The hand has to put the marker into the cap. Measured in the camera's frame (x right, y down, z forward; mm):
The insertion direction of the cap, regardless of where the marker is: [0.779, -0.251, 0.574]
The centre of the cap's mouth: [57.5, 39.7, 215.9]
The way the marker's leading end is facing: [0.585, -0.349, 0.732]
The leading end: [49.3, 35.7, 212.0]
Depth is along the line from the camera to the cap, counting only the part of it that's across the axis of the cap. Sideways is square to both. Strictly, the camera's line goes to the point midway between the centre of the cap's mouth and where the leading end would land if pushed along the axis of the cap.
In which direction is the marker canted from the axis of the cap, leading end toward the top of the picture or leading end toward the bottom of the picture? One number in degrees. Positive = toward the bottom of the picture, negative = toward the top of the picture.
-12

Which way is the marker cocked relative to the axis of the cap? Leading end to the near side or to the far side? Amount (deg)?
9° to the far side

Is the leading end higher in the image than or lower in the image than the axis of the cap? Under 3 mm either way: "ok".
higher
